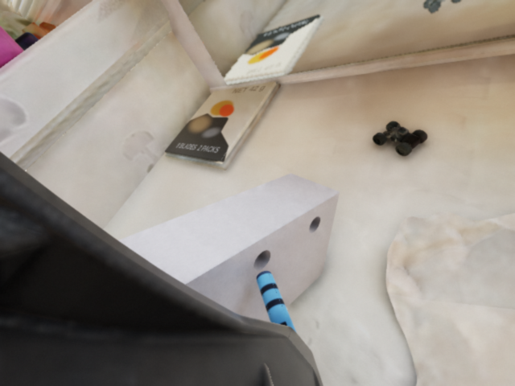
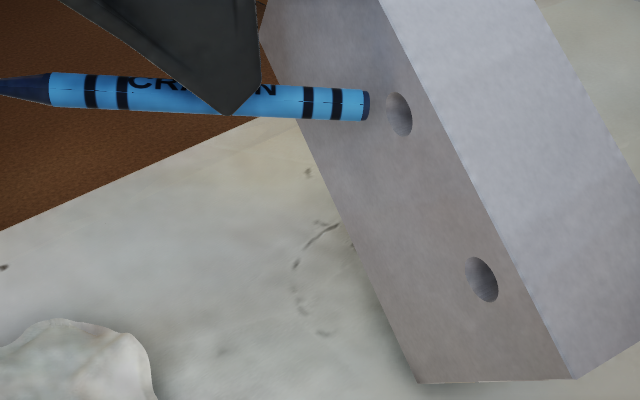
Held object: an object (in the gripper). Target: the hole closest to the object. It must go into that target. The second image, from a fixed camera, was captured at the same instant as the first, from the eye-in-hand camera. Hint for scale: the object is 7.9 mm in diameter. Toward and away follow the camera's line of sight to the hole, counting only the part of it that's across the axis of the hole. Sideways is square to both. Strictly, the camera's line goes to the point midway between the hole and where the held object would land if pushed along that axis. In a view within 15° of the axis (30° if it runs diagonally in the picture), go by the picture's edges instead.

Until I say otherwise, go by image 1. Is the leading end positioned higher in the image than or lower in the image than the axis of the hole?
lower
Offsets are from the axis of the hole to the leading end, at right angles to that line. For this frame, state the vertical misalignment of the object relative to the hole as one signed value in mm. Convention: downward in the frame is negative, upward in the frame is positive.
-5.0 mm
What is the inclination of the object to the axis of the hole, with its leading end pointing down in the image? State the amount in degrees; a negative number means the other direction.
-24
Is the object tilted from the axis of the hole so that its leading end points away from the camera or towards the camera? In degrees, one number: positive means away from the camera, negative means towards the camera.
7
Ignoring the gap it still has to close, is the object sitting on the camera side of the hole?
Yes
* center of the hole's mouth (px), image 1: (262, 260)
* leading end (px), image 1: (263, 275)
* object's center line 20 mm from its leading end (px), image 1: (280, 318)
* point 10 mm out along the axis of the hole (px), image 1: (277, 272)
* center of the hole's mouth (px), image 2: (398, 114)
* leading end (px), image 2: (367, 105)
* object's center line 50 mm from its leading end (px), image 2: (160, 95)
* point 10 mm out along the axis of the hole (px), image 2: (364, 125)
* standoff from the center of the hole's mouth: 6.2 mm
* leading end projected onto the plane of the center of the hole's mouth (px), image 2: (387, 99)
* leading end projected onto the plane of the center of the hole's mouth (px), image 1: (254, 267)
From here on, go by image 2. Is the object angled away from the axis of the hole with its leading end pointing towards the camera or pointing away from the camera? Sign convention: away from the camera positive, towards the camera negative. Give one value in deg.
-15
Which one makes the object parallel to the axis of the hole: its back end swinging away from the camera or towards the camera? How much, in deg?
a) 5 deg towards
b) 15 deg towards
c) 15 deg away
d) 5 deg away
b
